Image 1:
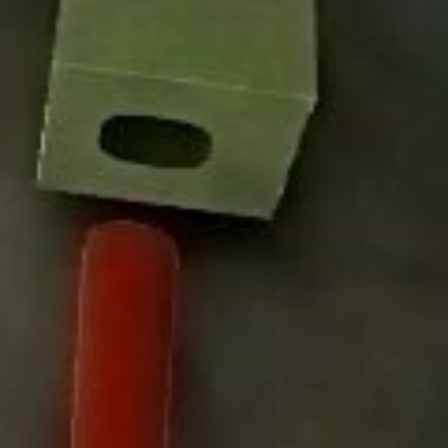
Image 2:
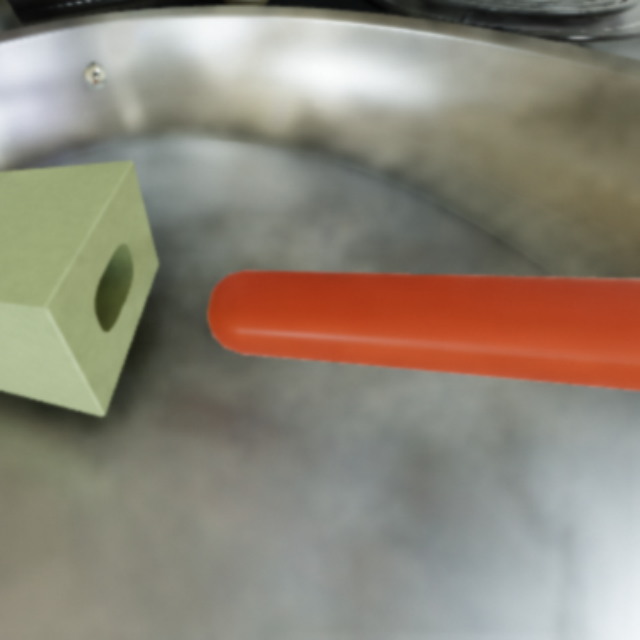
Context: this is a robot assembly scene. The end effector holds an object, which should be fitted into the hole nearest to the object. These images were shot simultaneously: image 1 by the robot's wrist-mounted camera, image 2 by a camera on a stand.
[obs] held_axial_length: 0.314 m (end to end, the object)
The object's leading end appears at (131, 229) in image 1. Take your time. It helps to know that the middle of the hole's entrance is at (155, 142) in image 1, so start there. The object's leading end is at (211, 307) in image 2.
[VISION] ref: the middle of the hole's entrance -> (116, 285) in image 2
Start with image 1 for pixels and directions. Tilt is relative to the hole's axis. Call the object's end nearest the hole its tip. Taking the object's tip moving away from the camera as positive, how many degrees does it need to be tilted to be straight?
-3.1°
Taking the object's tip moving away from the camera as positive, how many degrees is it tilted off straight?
3.1°
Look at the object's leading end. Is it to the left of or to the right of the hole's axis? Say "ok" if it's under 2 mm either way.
Left
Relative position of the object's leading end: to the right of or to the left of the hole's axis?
Left
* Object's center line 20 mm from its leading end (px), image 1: (125, 319)
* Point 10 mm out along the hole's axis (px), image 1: (152, 183)
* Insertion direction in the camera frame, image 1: [0.10, -0.81, 0.58]
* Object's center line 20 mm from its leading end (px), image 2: (336, 315)
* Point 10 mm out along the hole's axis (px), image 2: (160, 289)
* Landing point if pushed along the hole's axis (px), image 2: (112, 298)
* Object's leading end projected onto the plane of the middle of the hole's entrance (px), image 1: (138, 142)
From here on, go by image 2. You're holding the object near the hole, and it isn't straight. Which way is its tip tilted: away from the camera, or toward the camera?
away
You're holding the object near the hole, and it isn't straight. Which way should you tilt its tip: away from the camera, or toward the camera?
toward
